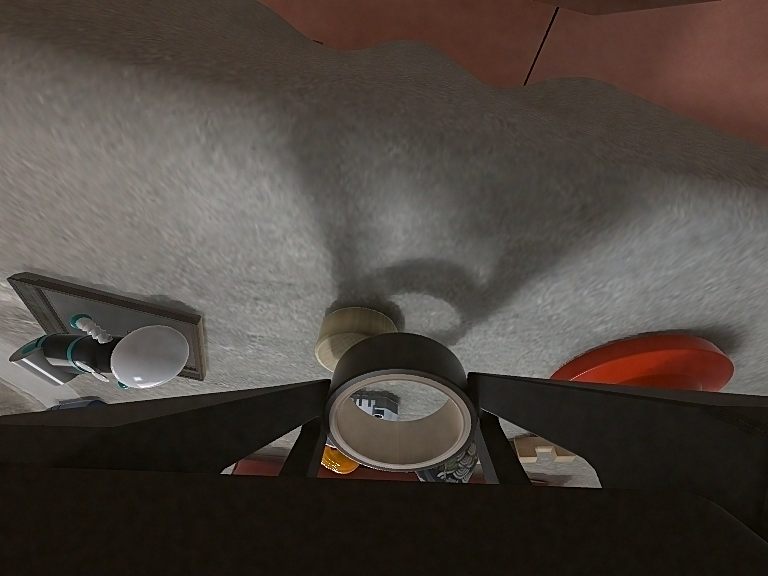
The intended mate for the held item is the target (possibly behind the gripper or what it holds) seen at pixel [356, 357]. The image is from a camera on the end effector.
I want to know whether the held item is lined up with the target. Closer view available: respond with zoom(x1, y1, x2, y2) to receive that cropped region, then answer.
zoom(270, 250, 520, 500)
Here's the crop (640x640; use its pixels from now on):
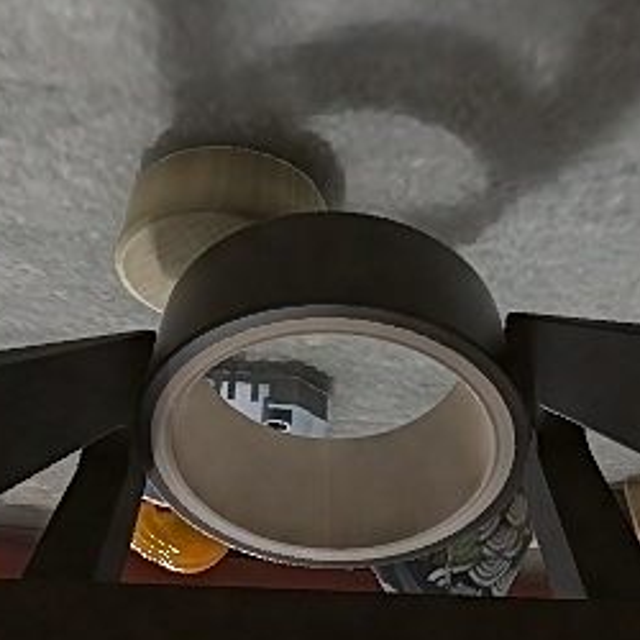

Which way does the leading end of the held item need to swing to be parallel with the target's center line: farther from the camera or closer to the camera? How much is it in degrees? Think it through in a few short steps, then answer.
If it were straight, the held item would be seen about 62° from end-on
It's seen about 46° from end-on
Its rear end leans 62 - 46 = 16° closer to the camera, so its leading end points farther from the camera
Final answer: Closer, 16°

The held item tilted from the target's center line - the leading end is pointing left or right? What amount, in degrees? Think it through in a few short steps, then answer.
Leading end at (330, 346)
10 mm back along its center line: (330, 405)
If it were straight, that would be at (330, 416)
The difference has a component of 1.9 px left
At about 7.51 px/mm, that's 1.9 / 7.51 = 0.3 mm
Its rear end leans asin(0.3 / 10) = 2° that way, so its leading end points right
Final answer: Right, 2°

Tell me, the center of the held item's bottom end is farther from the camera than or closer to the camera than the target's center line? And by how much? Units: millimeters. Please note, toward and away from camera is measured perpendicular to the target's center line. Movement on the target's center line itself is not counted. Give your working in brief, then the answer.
Leading end at (330, 346), target at (220, 276)
Gap along the axis ≈ 8.4 mm
Pushed straight on, it lands at (329, 295)
Its miss has a component of 13.0 px farther from the camera
Scale that way ≈ 3.66 px/mm
Offset = 13.0 / 3.66 = 3.6 mm
Final answer: Farther, 3.6 mm

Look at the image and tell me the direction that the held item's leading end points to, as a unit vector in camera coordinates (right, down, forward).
[0.05, -0.45, 0.89]

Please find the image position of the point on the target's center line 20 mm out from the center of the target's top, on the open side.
(203, 409)
